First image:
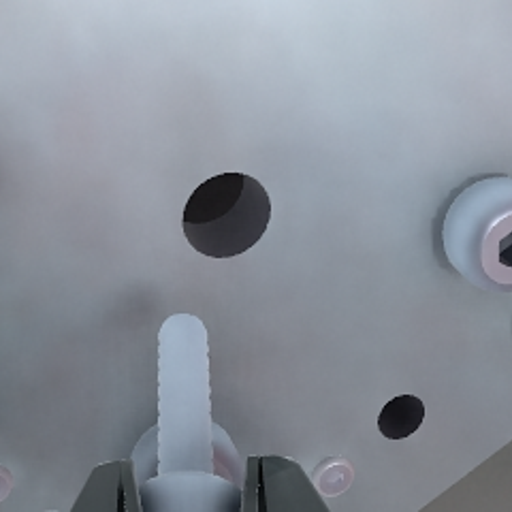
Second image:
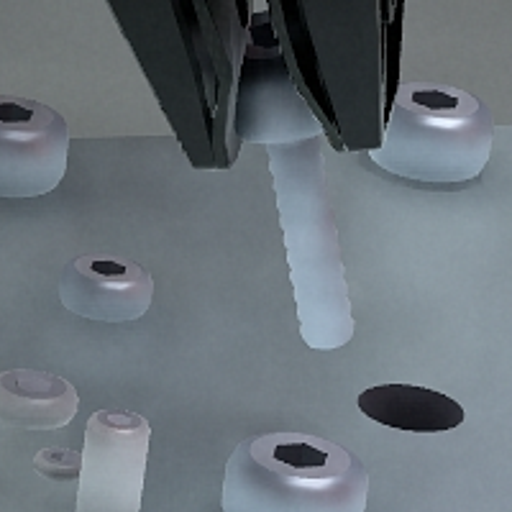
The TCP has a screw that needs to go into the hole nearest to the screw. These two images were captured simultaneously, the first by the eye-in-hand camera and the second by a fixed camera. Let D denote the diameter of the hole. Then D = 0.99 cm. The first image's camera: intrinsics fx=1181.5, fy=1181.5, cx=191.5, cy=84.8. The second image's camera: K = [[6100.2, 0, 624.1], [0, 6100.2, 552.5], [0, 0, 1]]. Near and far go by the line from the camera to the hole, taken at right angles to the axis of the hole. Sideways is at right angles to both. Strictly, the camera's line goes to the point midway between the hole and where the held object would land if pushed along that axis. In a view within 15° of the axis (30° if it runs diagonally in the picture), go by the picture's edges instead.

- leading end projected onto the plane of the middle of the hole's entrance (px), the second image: [315, 425]
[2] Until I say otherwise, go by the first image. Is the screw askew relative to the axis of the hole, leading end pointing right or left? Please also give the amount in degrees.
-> right, 18 deg
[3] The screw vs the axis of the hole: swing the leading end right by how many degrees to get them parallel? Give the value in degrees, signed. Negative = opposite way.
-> -18
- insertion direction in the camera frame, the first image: [-0.28, -0.31, 0.91]
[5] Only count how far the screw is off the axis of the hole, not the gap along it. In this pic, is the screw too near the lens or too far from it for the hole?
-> Too far
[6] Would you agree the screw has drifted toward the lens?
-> No
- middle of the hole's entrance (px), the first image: [226, 215]
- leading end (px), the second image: [328, 336]
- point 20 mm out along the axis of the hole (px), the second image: [441, 209]
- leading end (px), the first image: [182, 330]
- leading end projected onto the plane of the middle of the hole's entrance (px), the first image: [160, 289]
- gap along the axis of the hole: 8.9 mm
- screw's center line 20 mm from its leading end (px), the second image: [293, 145]
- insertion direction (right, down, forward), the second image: [-0.15, 0.89, 0.44]
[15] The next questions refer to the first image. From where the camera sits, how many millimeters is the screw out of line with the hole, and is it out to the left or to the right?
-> 10.3 mm, to the left
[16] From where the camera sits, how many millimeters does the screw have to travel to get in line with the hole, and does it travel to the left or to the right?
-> 10.3 mm, to the right
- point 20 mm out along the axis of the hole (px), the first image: [294, 304]
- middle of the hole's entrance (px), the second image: [410, 408]
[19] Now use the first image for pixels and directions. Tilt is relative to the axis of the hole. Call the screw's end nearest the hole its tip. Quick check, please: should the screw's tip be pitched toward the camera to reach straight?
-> No
